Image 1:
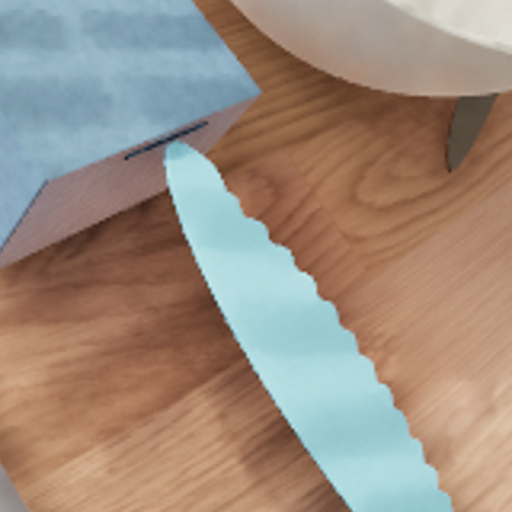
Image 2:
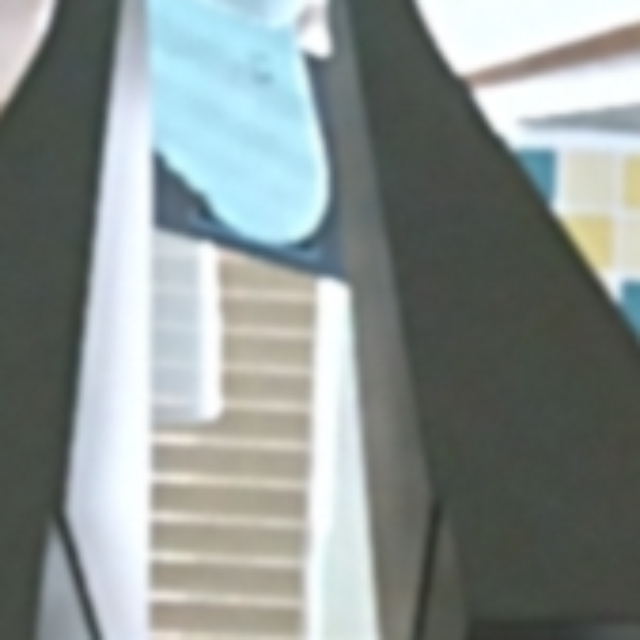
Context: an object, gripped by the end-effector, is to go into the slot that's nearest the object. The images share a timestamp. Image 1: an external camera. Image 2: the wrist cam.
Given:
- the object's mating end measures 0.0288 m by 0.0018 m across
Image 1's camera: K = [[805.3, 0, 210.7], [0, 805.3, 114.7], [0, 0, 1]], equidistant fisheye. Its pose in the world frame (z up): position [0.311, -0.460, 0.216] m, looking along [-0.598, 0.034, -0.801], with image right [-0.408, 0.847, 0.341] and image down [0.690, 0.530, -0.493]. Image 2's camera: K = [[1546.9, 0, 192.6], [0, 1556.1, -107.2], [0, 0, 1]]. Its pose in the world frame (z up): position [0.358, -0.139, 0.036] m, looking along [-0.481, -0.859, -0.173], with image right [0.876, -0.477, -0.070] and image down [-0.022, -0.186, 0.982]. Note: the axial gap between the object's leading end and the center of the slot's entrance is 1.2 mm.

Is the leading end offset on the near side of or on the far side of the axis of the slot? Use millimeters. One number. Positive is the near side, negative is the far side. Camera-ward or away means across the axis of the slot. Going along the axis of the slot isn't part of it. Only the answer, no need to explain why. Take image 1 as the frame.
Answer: 0.0
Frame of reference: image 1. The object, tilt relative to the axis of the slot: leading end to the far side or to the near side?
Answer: near side
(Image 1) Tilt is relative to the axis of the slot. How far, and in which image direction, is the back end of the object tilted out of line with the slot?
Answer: 5° to the left
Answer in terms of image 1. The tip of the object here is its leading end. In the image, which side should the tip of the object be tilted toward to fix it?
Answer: Left
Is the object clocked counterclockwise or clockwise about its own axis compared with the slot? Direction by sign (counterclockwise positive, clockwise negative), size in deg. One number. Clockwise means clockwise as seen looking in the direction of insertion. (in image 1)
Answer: -4
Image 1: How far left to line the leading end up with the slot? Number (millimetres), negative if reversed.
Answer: -0.1
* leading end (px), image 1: (170, 143)
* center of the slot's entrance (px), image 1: (168, 139)
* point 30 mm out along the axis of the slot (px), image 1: (239, 237)
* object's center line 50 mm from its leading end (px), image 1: (272, 312)
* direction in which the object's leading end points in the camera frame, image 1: [-0.51, -0.86, 0.01]
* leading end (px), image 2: (254, 234)
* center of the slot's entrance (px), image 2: (254, 234)
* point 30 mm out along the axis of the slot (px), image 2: (254, 240)
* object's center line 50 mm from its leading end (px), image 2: (246, 178)
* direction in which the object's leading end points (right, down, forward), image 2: [0.07, 0.41, 0.91]
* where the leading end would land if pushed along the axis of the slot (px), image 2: (254, 234)
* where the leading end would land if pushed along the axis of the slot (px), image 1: (168, 139)
